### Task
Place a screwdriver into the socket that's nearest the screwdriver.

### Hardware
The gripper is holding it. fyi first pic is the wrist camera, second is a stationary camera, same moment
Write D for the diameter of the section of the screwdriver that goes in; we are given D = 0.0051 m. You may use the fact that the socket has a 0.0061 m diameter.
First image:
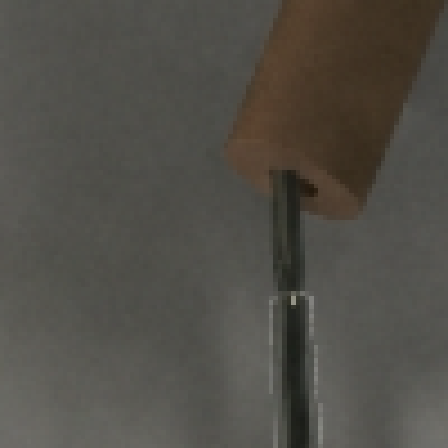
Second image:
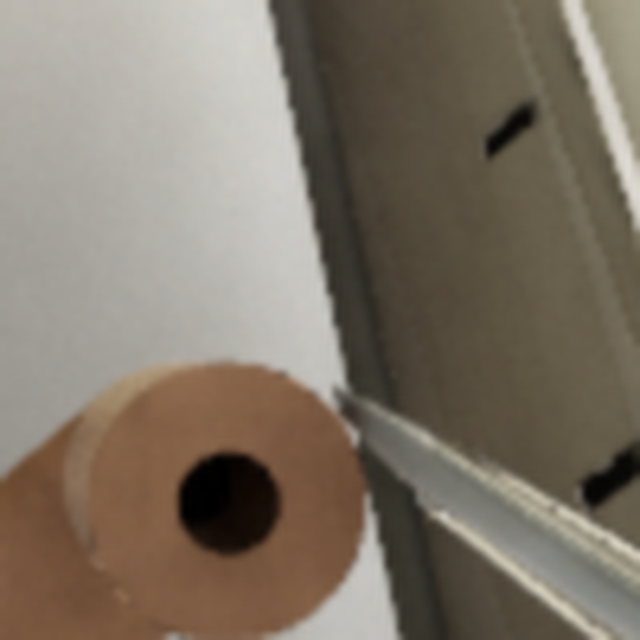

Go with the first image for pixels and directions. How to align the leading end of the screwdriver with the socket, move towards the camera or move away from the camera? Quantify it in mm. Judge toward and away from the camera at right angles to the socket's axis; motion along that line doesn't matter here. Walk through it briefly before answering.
Leading end at (284, 171), socket at (293, 182)
Gap along the axis ≈ 2.0 mm
Pushed straight in, it lands at (291, 153)
Its miss has a component of 25.7 px towards the camera
Scale that way ≈ 3.0 px/mm
Offset = 25.7 / 3.0 = 8.6 mm
Final answer: away, 8.6 mm
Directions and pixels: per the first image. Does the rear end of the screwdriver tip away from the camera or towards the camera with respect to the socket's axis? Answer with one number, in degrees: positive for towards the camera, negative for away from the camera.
6
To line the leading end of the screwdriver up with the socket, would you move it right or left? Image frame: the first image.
right
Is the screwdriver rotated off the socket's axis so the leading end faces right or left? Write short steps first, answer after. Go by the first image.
Leading end at (284, 171)
20 mm back along its center line: (294, 358)
If it were straight, that would be at (215, 347)
The difference has a component of 77.4 px right
At about 9.42 px/mm, that's 77.4 / 9.42 = 8.2 mm
Its rear end leans asin(8.2 / 20) = 24° that way, so its leading end points left
Final answer: left
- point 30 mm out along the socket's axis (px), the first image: (193, 434)
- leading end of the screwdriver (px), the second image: (340, 404)
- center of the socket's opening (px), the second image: (229, 503)
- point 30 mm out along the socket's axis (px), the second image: (291, 534)
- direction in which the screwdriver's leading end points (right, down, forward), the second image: [-0.39, -0.25, 0.89]
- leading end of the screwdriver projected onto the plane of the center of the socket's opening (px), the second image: (335, 403)
